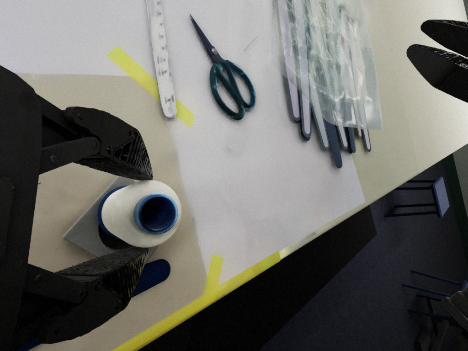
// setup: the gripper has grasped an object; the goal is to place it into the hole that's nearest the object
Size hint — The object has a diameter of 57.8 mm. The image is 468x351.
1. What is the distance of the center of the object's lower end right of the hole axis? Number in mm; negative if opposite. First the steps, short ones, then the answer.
Leading end at (127, 212), hole at (129, 225)
Gap along the axis ≈ 2.5 mm
Pushed straight in, it lands at (127, 212)
Its miss has a component of 2.5 px left
Scale that way ≈ 0.98 px/mm
Offset = 2.5 / 0.98 = 2.6 mm
Final answer: -2.6
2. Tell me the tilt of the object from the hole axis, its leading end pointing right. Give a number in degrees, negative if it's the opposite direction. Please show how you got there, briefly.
Leading end at (127, 212)
50 mm back along its center line: (138, 212)
If it were straight, that would be at (139, 212)
The difference has a component of 1.0 px left
At about 1.14 px/mm, that's 1.0 / 1.14 = 0.9 mm
Its back end leans asin(0.9 / 50) = 1° that way, so its leading end points right
Final answer: 1
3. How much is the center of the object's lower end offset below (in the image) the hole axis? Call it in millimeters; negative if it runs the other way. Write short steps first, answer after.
Leading end at (127, 212), hole at (129, 225)
Gap along the axis ≈ 2.5 mm
Pushed straight in, it lands at (127, 212)
Its miss has a component of 13.4 px up in the image
Scale that way ≈ 0.93 px/mm
Offset = 13.4 / 0.93 = 14.4 mm
Final answer: -14.4
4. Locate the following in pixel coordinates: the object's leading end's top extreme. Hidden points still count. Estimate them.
(129, 185)
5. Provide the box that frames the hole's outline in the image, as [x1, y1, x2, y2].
[98, 198, 155, 253]
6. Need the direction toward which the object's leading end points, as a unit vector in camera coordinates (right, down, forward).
[-0.56, 0.12, 0.82]
